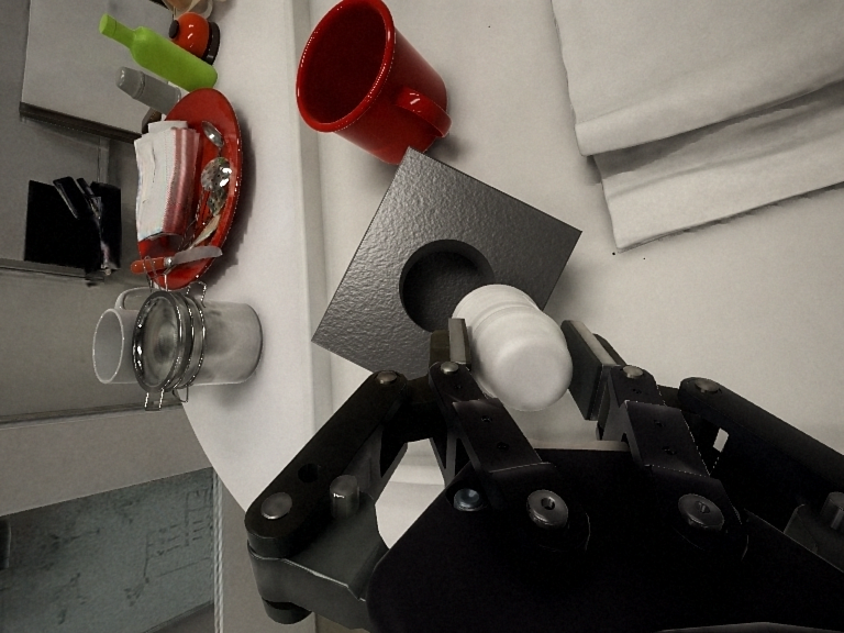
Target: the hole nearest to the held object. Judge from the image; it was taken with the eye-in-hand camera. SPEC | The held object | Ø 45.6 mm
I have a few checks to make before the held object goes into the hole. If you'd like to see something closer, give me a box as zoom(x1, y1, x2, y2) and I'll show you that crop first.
zoom(350, 230, 640, 520)
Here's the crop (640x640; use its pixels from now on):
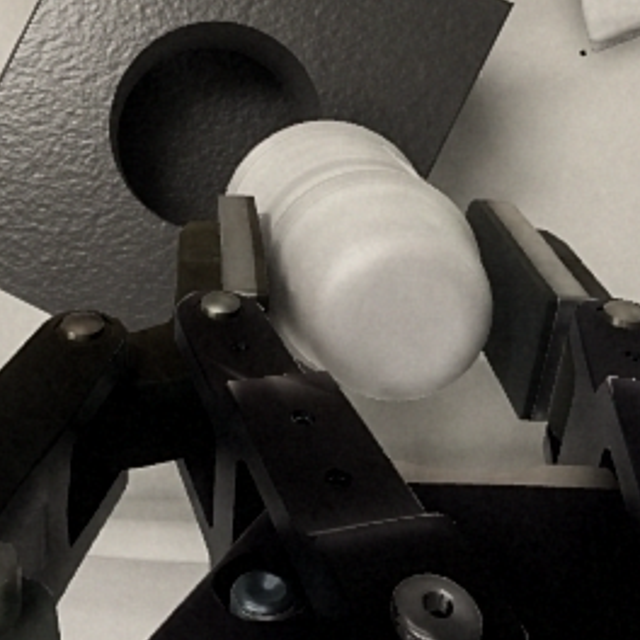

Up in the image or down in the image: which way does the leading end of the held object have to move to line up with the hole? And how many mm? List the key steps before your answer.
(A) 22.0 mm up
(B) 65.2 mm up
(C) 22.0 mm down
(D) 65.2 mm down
Leading end at (322,221), hole at (215,127)
Gap along the axis ≈ 9.1 mm
Pushed straight in, it lands at (316,221)
Its miss has a component of 94.1 px down in the image
Scale that way ≈ 4.27 px/mm
Offset = 94.1 / 4.27 = 22.0 mm
Answer: A

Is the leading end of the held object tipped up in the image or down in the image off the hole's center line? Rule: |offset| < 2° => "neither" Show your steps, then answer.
Leading end at (322,221)
50 mm back along its center line: (369,280)
If it were straight, that would be at (373,226)
The difference has a component of 54.5 px down in the image
At about 5.92 px/mm, that's 54.5 / 5.92 = 9.2 mm
Its rear end leans asin(9.2 / 50) = 11° that way, so its leading end points up in the image
Answer: Up

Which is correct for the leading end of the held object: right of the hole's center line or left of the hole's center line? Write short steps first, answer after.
Leading end at (322,221), hole at (215,127)
Gap along the axis ≈ 9.1 mm
Pushed straight in, it lands at (316,221)
Its miss has a component of 100.0 px right
Scale that way ≈ 4.27 px/mm
Offset = 100.0 / 4.27 = 23.4 mm
Answer: Right

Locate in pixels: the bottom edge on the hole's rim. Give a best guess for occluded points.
(216,234)

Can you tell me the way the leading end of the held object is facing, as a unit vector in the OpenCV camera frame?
[0.02, -0.17, 0.99]

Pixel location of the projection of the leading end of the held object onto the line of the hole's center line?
(218,123)

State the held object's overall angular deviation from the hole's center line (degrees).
11°
